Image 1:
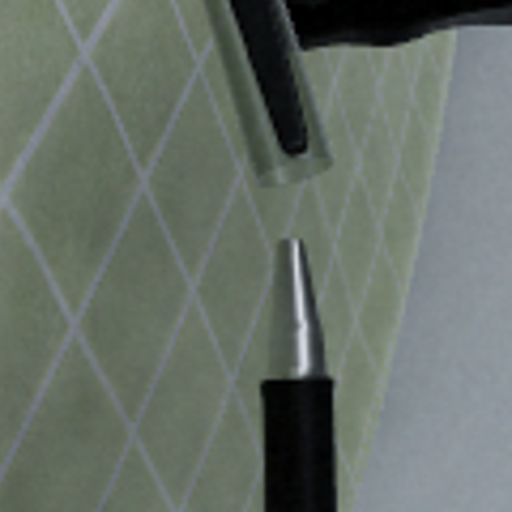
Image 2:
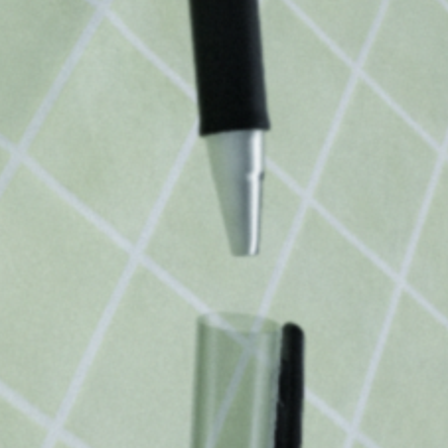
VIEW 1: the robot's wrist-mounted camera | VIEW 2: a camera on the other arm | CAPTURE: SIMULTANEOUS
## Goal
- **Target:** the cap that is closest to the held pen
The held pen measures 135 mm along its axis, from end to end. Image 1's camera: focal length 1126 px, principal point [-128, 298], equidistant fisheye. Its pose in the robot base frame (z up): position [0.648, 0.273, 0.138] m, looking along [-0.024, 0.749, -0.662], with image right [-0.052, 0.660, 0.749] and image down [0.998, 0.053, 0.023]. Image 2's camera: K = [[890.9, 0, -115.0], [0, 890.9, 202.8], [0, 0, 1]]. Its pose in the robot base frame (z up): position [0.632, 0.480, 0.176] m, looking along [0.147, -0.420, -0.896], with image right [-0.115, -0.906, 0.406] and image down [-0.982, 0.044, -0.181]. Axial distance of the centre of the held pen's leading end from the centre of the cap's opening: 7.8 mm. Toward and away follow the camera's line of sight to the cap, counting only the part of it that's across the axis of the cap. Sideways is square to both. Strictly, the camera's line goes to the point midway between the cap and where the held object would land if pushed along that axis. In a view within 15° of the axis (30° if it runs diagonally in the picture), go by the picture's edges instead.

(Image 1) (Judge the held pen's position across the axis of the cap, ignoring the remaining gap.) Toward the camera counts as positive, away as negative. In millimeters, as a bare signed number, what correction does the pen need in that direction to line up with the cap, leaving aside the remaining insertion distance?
-1.9
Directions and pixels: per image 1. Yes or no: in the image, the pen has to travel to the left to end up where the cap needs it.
No
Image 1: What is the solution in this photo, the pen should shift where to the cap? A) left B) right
B
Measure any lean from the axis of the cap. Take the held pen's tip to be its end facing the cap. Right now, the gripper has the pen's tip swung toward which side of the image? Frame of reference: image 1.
Right
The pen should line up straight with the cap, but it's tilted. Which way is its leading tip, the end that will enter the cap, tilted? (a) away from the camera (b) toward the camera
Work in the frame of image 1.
b
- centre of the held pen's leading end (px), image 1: [289, 240]
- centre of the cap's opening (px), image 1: [294, 172]
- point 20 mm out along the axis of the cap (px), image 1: [339, 343]
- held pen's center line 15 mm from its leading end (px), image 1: [296, 375]
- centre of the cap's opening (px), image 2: [238, 322]
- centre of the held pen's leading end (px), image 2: [245, 256]
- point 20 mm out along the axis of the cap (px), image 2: [248, 159]
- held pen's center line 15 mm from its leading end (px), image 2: [234, 136]
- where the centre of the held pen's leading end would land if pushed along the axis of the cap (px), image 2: [241, 316]
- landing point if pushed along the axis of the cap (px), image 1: [271, 175]
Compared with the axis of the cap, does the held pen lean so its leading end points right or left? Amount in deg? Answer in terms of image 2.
right, 8°
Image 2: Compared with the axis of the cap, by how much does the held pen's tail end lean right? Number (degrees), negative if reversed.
-8
